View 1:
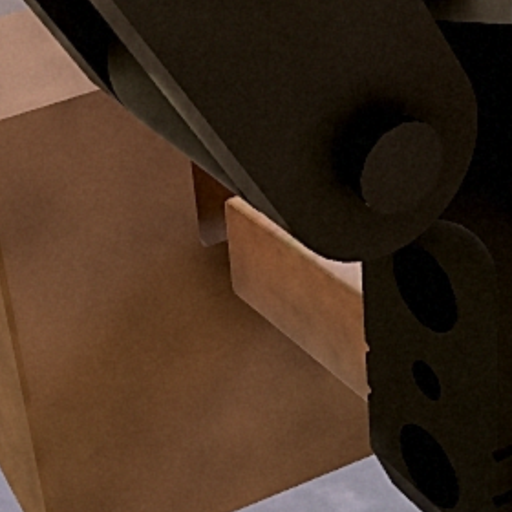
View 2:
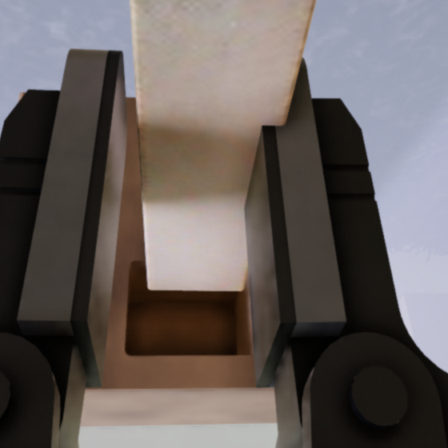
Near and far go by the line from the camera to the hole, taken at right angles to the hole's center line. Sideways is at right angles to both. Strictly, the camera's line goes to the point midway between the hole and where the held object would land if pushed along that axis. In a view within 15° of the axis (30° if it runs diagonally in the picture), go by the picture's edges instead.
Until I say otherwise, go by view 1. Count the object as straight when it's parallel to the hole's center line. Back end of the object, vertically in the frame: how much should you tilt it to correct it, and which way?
3°, down

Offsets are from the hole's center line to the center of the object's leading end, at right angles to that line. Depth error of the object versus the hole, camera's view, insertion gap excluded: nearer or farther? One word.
farther

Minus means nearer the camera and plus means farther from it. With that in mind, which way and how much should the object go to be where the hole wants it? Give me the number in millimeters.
-5.6 mm

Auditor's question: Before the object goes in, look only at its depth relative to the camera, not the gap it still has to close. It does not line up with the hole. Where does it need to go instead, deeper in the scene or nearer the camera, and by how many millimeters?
Nearer the camera, 5.6 mm

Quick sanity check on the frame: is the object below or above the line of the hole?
Below

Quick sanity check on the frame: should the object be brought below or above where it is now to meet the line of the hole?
Above

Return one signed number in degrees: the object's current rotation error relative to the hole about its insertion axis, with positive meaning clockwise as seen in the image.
2
